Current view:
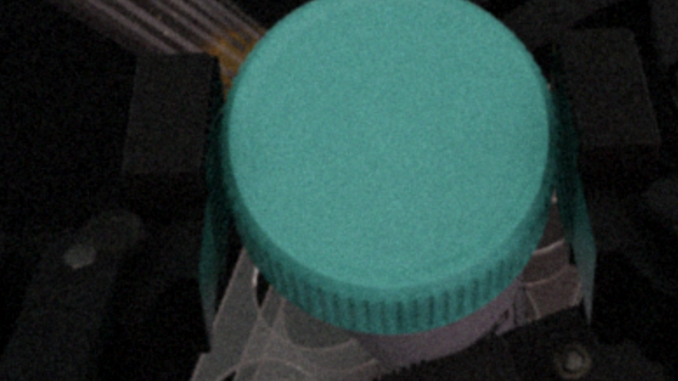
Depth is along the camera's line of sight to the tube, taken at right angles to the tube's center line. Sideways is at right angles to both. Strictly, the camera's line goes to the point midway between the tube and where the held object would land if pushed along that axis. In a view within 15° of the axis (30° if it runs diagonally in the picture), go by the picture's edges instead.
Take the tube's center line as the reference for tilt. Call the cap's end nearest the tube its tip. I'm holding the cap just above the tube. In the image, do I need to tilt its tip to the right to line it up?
Yes

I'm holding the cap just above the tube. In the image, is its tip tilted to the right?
No

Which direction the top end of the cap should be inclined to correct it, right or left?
It should be inclined to the left.
